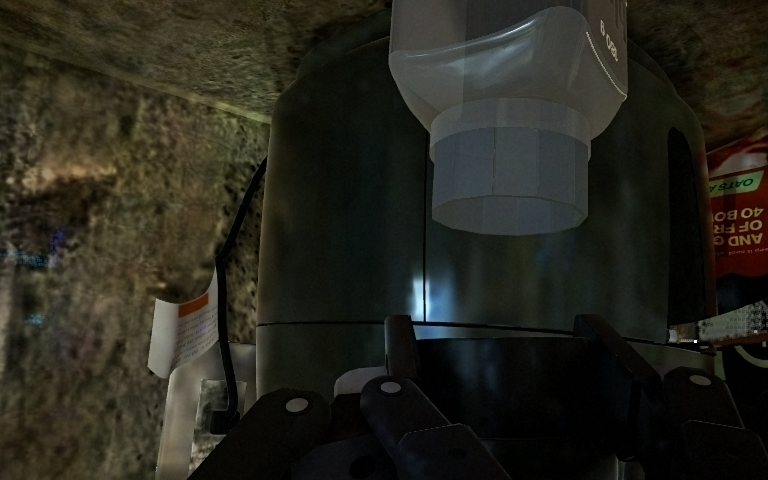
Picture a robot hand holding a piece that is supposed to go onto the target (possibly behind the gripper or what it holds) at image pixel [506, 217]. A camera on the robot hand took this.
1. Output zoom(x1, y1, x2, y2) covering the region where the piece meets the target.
zoom(280, 10, 750, 480)
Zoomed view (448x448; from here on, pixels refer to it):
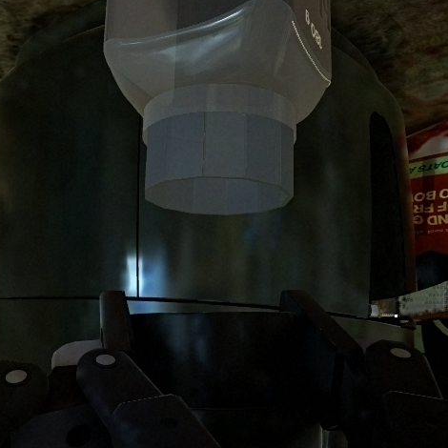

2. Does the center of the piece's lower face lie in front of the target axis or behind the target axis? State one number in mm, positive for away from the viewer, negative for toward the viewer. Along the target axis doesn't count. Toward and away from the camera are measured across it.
+4.2

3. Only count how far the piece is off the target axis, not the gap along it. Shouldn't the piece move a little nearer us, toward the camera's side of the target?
Yes

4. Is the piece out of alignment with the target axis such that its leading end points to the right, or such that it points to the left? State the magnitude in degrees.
5° left

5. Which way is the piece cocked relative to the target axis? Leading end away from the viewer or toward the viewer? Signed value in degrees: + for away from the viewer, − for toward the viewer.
-1

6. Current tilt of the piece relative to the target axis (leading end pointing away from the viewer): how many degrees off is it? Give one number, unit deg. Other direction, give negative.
-1

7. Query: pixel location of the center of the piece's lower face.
(207, 313)

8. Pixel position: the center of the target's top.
(215, 197)

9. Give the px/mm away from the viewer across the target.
0.9

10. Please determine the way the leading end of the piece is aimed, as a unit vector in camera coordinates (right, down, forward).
[-0.02, -0.98, 0.21]

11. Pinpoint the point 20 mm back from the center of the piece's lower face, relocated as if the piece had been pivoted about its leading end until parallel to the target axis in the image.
(205, 388)

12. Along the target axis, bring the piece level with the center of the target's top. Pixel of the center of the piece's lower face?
(211, 201)
